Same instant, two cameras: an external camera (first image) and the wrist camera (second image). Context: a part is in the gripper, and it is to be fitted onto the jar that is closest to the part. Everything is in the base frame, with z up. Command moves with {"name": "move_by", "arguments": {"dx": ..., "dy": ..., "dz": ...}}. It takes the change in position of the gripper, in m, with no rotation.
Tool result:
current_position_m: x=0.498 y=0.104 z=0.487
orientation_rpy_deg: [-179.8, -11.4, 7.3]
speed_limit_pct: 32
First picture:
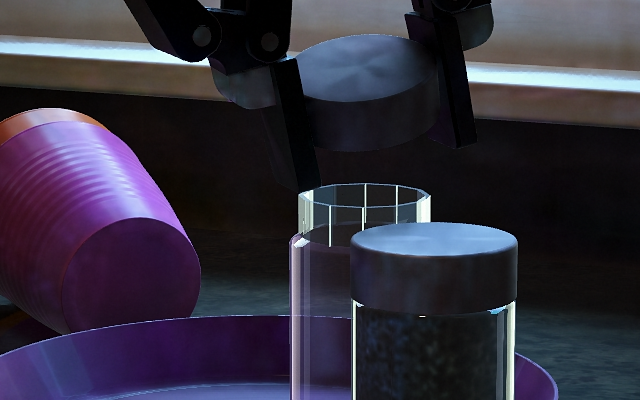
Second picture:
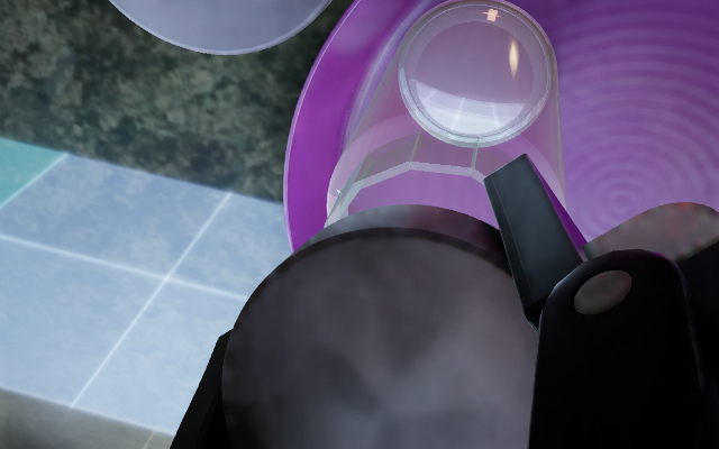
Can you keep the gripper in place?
{"name": "move_by", "arguments": {"dx": 0.000, "dy": 0.000, "dz": 0.000}}
